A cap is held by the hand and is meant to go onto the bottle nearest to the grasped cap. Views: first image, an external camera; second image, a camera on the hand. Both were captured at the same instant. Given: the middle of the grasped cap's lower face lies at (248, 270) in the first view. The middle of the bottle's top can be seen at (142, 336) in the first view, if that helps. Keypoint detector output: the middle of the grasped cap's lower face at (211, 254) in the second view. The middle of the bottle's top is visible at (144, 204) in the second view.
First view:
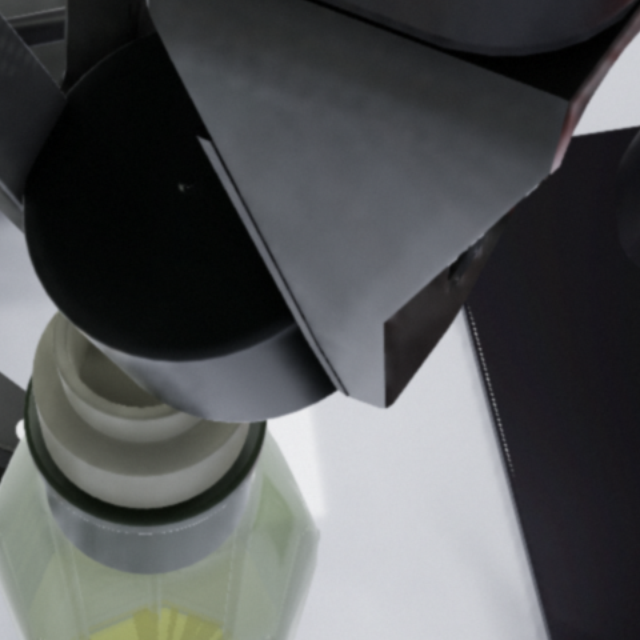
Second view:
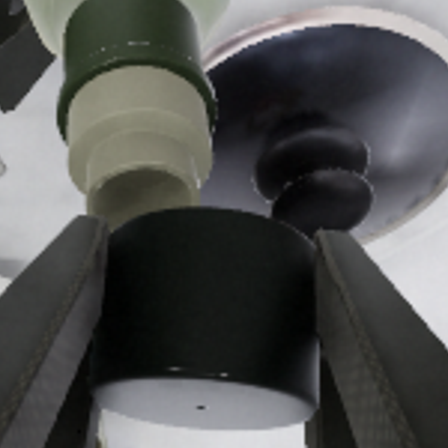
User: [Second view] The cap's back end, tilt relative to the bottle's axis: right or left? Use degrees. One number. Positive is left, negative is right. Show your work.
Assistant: Leading end at (211, 254)
20 mm back along its center line: (202, 392)
If it were straight, that would be at (230, 377)
The difference has a component of 29.4 px left
At about 7.73 px/mm, that's 29.4 / 7.73 = 3.8 mm
Its back end leans asin(3.8 / 20) = 11° that way, so its leading end points right
Answer: 11
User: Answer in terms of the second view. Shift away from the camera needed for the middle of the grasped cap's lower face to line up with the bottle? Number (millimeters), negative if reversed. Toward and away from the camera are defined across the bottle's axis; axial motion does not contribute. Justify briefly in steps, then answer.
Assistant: The second view: leading end at (211, 254), bottle at (144, 204)
The first view: leading end at (248, 270), bottle at (142, 336)
Let g be the gap along the axis, d the offset away from the second view's camera, and s the offset to the right in the second view
s ≈ 9.2 mm
In the second view it looks 8.0 mm out along the axis: 0.74 g + 0.67 d - 0.03 s = 8.0
In the first view it looks 6.1 mm out along the axis: 0.42 g - 0.79 d - 0.44 s = 6.1
Solving: g = 15.4 mm, d = -4.7 mm
Answer: 4.7
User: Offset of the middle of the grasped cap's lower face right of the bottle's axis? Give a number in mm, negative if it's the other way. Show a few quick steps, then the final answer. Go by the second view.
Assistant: Leading end at (211, 254), bottle at (144, 204)
Gap along the axis ≈ 15.4 mm
Pushed straight on, it lands at (199, 178)
Its miss has a component of 57.9 px right
Scale that way ≈ 6.27 px/mm
Offset = 57.9 / 6.27 = 9.2 mm
Answer: 9.2
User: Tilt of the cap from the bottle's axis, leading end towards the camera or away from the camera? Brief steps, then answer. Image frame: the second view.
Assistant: If it were straight, the cap would be seen about 52° from end-on
It's seen about 66° from end-on
Its back end leans 66 - 52 = 14° away from the camera, so its leading end points towards the camera
Answer: towards
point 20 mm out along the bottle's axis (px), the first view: (140, 246)
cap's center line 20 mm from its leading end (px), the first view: (195, 192)
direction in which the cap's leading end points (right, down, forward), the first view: [0.35, 0.22, 0.91]
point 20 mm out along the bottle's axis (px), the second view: (153, 306)
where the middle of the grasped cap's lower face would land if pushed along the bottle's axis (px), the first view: (240, 338)
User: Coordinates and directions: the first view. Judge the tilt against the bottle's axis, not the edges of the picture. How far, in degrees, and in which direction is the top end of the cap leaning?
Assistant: 16° to the left
